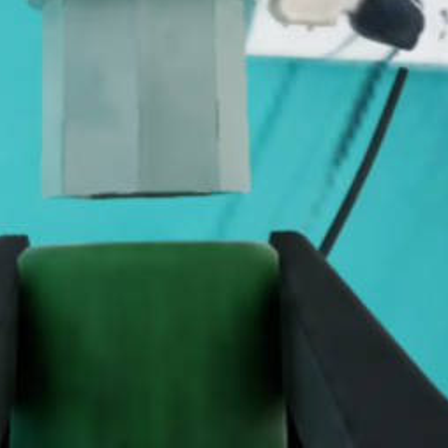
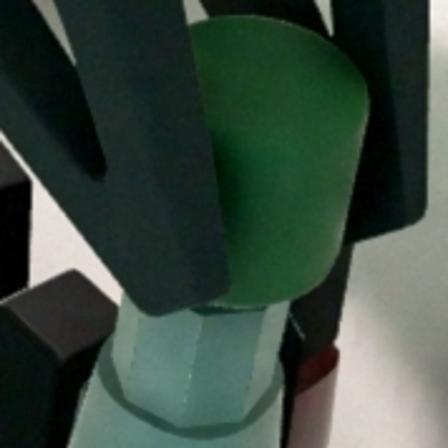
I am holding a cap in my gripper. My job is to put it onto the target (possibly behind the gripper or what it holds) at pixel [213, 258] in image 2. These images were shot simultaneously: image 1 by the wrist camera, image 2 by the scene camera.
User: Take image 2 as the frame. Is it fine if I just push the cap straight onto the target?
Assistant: No. Move the cap 1 mm left and 1 mm away from the camera. Then slide it straight on.
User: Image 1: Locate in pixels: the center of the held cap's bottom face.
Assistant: (148, 243)
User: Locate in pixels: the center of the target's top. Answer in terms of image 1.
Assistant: (145, 195)
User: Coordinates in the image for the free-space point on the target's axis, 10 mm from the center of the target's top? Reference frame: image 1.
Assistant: (146, 317)
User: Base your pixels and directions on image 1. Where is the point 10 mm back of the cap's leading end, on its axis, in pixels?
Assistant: (148, 367)
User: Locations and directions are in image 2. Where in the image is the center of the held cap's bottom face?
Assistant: (230, 241)
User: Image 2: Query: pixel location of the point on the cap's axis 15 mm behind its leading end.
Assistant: (249, 129)
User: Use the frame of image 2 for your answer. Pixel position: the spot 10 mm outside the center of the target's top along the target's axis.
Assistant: (227, 188)
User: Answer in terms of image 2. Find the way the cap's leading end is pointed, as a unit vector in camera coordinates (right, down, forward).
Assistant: [-0.17, 0.79, 0.59]
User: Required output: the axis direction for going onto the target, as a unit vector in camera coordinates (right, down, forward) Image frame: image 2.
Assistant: [-0.20, 0.78, 0.60]
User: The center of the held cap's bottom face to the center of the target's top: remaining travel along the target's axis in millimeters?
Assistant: 4 mm
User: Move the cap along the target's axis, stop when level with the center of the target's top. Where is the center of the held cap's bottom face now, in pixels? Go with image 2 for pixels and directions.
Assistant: (224, 269)
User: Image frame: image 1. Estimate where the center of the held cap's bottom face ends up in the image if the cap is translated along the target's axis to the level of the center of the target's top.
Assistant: (147, 195)
